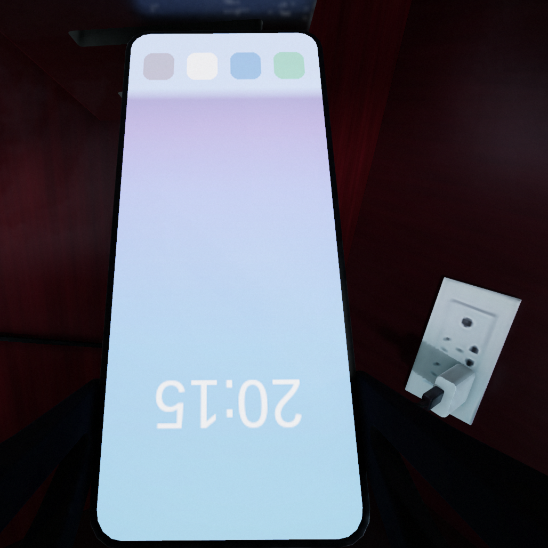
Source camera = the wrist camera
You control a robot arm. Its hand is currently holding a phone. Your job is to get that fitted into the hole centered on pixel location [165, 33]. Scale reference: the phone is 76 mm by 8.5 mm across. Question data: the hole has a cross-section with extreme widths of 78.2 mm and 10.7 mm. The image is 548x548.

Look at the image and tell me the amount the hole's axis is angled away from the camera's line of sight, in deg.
57
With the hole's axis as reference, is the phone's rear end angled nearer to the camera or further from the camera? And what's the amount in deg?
12° nearer
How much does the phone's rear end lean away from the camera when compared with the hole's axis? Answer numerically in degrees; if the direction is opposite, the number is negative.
-12
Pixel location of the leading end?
[223, 37]
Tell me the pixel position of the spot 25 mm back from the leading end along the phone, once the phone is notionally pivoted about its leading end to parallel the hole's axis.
[224, 97]
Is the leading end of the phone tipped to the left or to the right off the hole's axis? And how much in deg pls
1° right
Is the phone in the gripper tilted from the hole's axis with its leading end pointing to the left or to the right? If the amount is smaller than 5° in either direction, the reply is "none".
none
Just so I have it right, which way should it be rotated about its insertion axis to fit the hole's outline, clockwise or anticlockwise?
Anticlockwise
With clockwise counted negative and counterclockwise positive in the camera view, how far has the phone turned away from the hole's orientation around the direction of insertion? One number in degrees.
-5°
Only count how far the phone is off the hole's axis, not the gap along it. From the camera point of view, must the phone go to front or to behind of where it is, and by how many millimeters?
To behind, 4.1 mm
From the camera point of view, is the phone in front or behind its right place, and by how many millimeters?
In front, 4.1 mm
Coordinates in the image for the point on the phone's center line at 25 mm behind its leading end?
[224, 90]
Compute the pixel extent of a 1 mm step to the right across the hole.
2.5
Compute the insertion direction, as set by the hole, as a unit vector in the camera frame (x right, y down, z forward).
[-0.01, -1.00, 0.06]
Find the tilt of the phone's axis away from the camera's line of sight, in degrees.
45
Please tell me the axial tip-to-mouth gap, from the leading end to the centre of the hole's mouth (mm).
3.2
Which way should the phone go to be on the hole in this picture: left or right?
left
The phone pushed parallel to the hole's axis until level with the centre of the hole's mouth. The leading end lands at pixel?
[223, 29]
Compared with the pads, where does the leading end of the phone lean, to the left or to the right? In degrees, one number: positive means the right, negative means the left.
0
